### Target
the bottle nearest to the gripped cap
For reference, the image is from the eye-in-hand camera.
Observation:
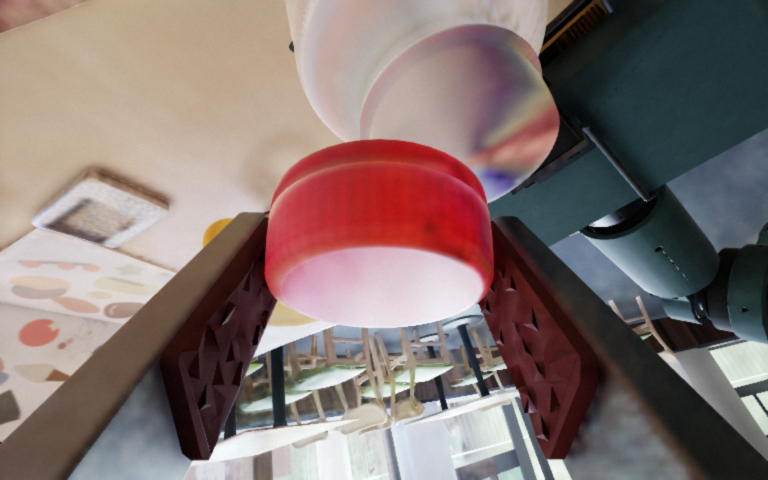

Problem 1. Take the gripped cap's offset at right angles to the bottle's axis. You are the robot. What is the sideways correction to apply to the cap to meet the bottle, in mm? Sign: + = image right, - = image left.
+20.1 mm
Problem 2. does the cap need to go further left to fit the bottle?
no
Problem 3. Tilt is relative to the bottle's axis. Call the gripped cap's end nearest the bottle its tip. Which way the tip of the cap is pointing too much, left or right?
It points too much to the right.
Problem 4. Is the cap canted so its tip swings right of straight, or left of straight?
Right
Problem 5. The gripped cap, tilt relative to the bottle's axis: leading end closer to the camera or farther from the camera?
Farther
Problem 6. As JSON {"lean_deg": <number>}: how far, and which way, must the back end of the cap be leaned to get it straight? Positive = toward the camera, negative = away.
{"lean_deg": -4}
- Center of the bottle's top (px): (469, 162)
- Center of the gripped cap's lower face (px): (379, 215)
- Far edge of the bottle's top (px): (475, 208)
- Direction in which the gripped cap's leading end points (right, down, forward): [-0.01, -0.85, 0.52]
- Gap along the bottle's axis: 5.0 mm
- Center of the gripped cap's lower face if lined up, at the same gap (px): (477, 181)
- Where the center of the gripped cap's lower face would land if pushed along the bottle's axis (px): (374, 195)
